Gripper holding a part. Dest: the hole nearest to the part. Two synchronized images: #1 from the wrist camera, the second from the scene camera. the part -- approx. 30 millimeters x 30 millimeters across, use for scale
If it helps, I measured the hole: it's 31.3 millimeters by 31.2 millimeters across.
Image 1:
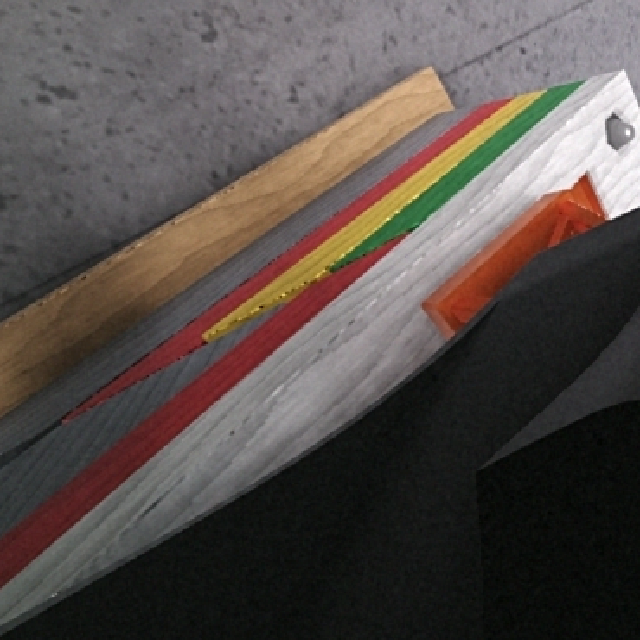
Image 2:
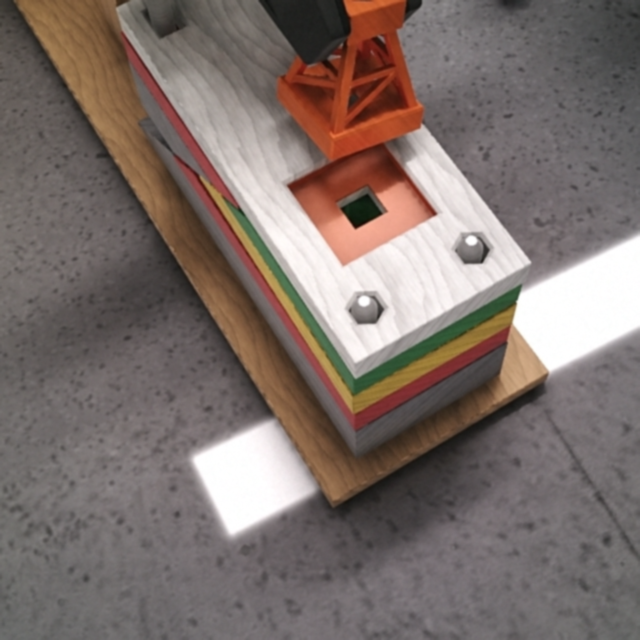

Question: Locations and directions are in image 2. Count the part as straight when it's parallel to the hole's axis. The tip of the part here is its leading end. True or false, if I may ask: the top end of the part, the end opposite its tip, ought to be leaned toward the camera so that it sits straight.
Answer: True

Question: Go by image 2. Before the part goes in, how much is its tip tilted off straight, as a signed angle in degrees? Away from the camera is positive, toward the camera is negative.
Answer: -14.6°

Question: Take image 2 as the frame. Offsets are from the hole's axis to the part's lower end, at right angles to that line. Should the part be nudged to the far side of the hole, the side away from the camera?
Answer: No

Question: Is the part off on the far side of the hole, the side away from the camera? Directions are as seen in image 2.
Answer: Yes

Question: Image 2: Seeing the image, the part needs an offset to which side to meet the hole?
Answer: The right

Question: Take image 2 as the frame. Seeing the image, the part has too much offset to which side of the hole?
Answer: The left

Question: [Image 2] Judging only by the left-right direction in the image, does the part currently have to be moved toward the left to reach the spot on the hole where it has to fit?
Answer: No

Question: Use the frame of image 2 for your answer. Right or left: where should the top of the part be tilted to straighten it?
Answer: left
